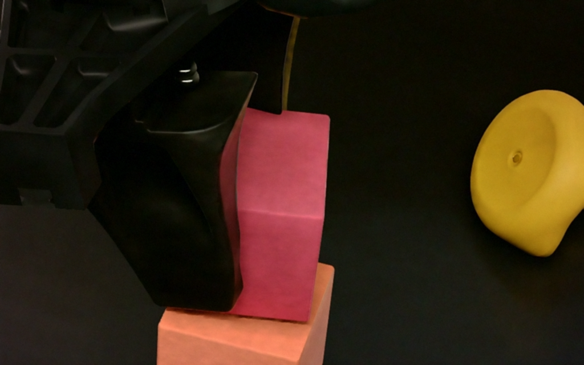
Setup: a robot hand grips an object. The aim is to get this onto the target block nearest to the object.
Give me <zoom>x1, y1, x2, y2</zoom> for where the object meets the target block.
<zoom>90, 65, 390, 365</zoom>
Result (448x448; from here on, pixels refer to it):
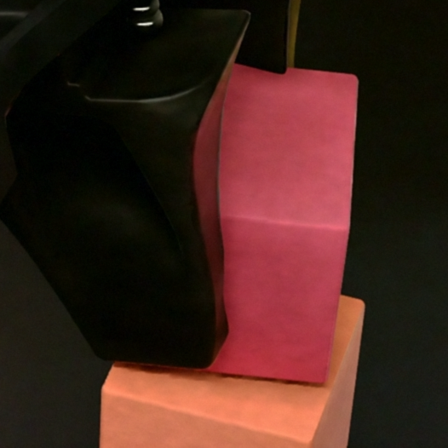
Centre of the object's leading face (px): (231, 296)
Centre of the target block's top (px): (236, 342)
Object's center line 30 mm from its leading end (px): (240, 160)
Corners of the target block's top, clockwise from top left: (164, 248), (368, 298), (313, 443), (98, 389)
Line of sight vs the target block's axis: 45.1°
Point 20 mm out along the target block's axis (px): (243, 253)
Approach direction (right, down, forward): [-0.07, 0.74, 0.66]
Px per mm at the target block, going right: 6.1
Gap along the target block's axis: 3 mm
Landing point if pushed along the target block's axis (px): (230, 307)

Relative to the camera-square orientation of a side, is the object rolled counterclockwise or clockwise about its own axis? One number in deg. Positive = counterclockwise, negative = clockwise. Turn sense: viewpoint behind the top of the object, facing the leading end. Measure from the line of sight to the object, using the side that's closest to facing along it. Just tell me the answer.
-3.0

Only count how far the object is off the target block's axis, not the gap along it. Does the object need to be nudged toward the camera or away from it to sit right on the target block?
Toward it

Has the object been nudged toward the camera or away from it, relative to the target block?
Away from it

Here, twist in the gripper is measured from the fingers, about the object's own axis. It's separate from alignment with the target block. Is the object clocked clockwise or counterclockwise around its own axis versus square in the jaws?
Counterclockwise

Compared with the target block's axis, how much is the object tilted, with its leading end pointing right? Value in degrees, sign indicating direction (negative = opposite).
0.5

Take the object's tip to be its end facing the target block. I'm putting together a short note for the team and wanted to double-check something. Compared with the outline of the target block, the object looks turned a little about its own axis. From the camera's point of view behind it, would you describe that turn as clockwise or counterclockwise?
Counterclockwise
